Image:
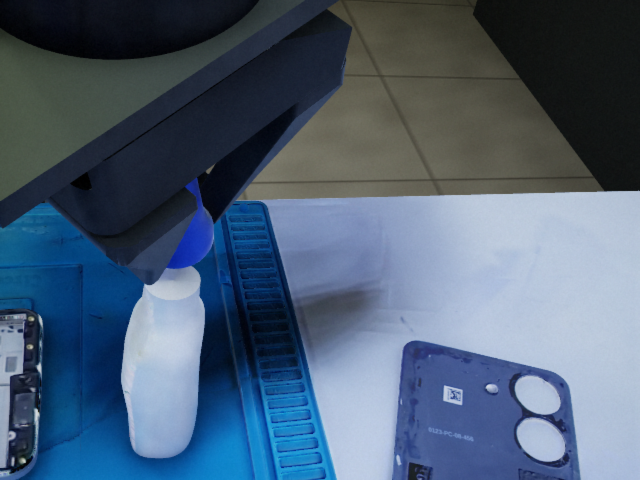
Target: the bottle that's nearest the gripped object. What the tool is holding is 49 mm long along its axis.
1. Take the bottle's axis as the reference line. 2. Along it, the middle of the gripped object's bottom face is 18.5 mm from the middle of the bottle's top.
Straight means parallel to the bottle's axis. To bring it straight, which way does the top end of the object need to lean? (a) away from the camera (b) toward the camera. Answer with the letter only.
a
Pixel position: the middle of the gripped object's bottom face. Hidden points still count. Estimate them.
x=176, y=238
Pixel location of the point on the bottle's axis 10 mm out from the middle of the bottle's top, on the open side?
x=173, y=258
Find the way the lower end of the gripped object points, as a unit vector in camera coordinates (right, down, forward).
[-0.16, 0.54, 0.83]
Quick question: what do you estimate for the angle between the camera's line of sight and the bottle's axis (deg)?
43°
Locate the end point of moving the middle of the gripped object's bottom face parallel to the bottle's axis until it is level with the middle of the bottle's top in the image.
x=174, y=280
